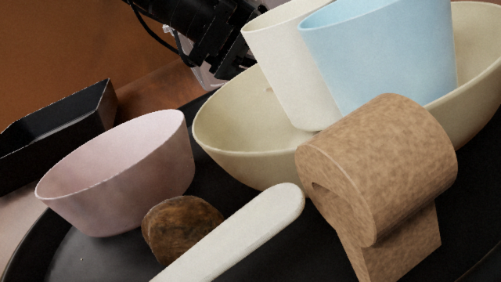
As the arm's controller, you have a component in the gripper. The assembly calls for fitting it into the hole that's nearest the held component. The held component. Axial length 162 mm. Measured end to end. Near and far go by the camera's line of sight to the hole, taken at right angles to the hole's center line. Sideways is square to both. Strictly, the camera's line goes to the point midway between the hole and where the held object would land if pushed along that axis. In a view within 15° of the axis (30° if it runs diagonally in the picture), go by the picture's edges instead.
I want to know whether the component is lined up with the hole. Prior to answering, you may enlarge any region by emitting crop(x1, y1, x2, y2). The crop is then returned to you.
crop(140, 32, 390, 282)
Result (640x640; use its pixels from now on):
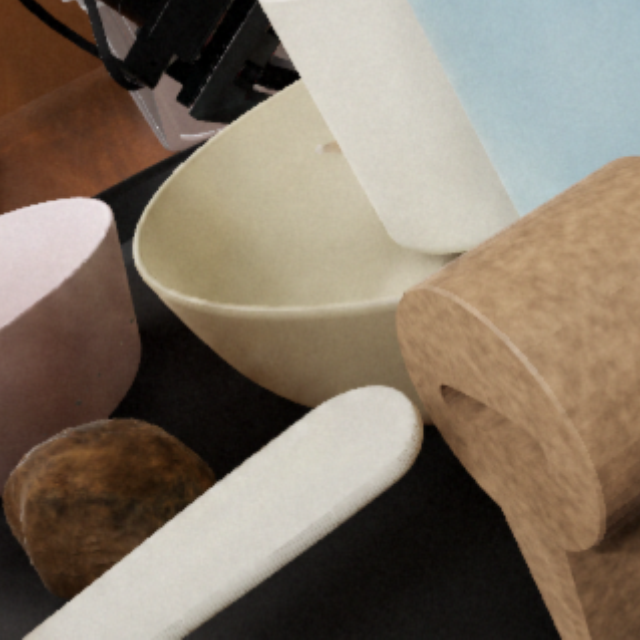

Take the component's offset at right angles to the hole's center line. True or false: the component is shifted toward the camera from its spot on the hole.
False

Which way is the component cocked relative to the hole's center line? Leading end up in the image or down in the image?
Up

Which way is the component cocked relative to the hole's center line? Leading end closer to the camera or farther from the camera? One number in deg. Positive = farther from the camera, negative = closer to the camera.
-3

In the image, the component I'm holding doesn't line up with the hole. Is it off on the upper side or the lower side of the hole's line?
upper

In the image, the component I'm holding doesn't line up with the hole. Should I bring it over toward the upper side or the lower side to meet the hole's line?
lower
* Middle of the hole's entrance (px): (489, 420)
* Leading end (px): (405, 396)
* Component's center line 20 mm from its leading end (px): (295, 486)
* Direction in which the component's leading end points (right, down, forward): [0.78, -0.58, 0.24]
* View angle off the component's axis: 75 degrees
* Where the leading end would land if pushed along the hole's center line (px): (442, 372)
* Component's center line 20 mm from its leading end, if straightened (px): (288, 474)
